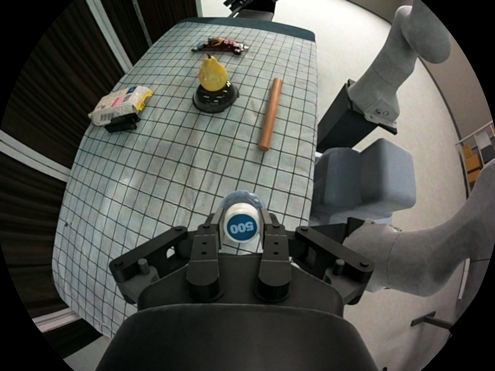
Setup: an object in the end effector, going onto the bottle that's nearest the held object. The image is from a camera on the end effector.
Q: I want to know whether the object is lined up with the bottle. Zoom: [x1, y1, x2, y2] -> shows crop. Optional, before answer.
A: [200, 180, 300, 280]
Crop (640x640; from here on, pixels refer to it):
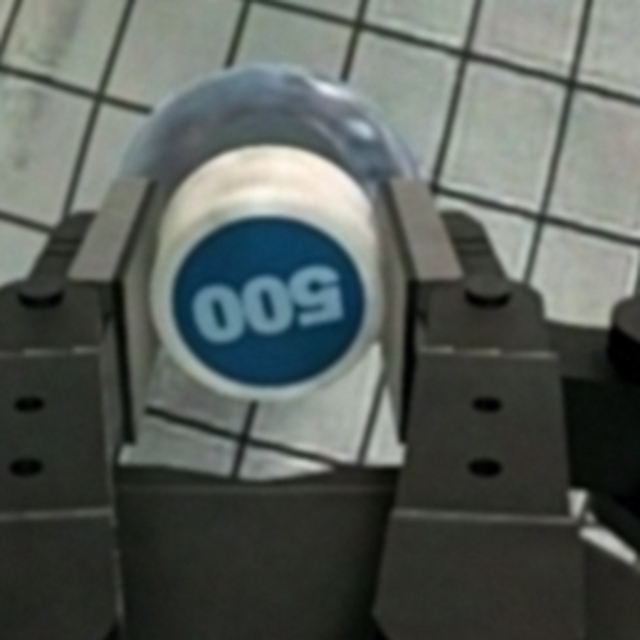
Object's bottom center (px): (269, 251)
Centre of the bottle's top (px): (269, 194)
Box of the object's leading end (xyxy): [159, 146, 379, 347]
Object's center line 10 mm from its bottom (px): (268, 281)
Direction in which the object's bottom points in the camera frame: [-0.02, -0.22, 0.98]
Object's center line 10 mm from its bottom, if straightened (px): (269, 246)
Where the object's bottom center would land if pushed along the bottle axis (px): (268, 254)
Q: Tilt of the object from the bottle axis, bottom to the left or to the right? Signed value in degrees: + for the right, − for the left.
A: 1
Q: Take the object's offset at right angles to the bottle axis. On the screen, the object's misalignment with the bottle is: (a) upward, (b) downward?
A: (b) downward
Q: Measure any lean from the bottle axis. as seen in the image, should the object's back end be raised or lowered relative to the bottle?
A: it should be raised.
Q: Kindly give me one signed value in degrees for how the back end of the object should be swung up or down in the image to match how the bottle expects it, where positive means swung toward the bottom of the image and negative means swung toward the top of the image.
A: -27°
